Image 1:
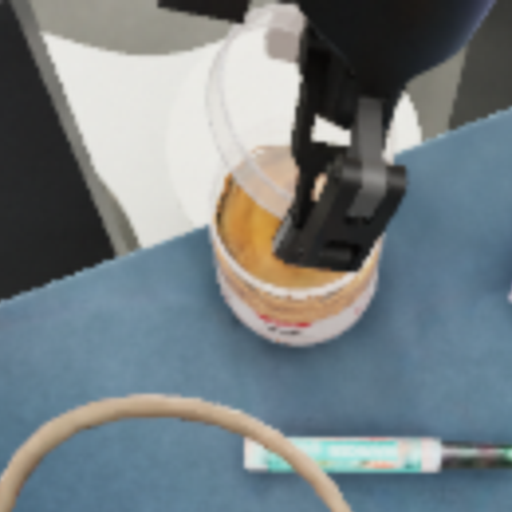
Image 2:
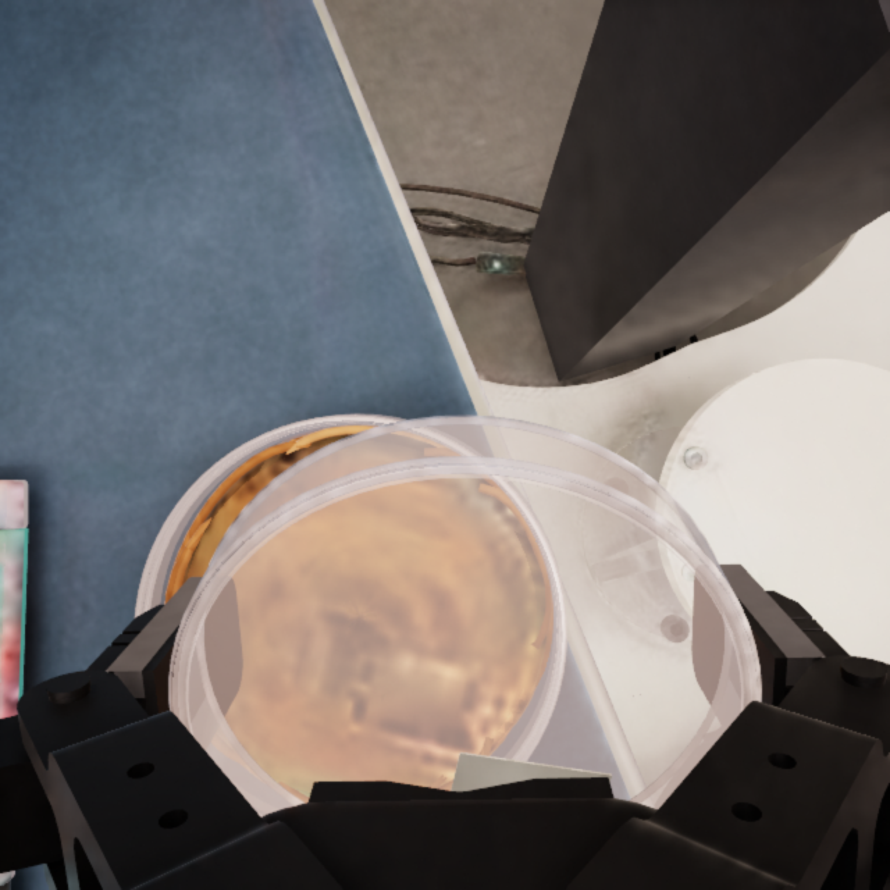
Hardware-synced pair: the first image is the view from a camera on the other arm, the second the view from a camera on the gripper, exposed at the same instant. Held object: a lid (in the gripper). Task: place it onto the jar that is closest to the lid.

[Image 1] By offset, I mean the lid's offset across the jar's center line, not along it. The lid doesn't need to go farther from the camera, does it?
No, it doesn't.
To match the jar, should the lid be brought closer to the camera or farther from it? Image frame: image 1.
Closer
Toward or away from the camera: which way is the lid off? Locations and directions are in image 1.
Away from the camera
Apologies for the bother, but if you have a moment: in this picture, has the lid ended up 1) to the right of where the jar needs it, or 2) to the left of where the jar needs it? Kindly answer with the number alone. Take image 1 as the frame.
1
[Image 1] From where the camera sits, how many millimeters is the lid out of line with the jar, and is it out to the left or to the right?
0.6 mm, to the right
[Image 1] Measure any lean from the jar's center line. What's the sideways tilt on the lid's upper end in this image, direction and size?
Right, 27°
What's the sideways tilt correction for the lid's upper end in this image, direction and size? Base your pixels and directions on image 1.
Left, 27°
